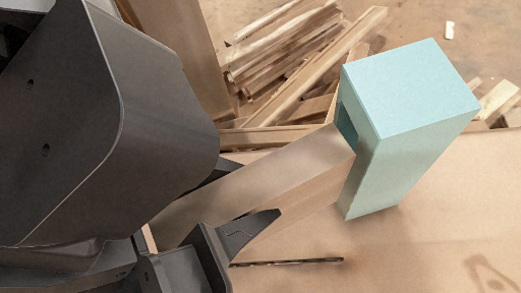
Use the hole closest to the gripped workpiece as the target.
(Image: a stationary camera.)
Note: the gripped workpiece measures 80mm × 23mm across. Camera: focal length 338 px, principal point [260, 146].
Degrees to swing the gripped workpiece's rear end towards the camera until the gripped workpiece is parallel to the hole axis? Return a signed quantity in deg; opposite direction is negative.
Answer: -6

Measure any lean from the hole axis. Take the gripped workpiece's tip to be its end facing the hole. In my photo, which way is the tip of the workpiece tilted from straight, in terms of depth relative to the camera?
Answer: Away from the camera

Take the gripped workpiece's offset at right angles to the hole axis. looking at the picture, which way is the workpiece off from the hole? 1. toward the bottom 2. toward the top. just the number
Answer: 1

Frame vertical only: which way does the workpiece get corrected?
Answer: Toward the top

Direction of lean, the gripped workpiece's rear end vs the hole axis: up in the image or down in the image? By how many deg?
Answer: Down, 10 degrees

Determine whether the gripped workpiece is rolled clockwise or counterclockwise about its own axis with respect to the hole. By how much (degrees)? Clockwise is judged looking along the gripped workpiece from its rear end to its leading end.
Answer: Clockwise, 1 degree
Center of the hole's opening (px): [342, 149]
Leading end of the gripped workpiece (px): [334, 167]
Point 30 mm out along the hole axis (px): [297, 163]
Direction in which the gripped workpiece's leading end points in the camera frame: [0.89, -0.44, 0.14]
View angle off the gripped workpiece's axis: 72 degrees
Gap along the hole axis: 8.0 mm
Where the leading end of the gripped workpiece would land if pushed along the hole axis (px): [346, 163]
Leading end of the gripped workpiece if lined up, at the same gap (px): [330, 153]
